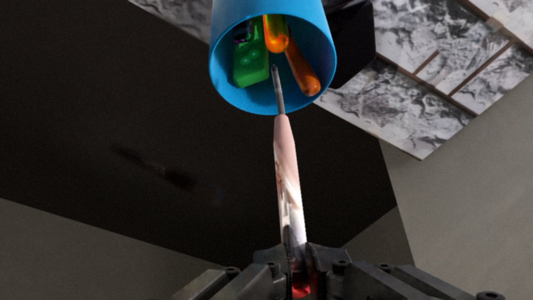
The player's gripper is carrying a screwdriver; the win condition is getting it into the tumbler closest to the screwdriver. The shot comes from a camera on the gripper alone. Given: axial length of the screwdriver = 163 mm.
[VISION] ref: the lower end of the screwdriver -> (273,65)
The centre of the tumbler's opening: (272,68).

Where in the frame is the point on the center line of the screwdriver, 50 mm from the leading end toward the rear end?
(278,116)
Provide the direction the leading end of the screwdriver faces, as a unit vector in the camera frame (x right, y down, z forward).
[-0.05, -0.71, 0.71]
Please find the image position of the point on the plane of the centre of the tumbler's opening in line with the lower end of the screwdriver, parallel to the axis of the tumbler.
(273,63)
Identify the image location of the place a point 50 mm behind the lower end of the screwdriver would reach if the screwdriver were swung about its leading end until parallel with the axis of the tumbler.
(279,117)
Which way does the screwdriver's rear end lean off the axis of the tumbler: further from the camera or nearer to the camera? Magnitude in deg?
Nearer, 1°
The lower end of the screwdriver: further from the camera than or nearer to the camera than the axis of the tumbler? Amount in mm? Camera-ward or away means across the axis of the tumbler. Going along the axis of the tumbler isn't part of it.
Nearer, 4.0 mm
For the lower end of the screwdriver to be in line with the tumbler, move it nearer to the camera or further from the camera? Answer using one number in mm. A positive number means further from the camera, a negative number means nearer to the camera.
4.0
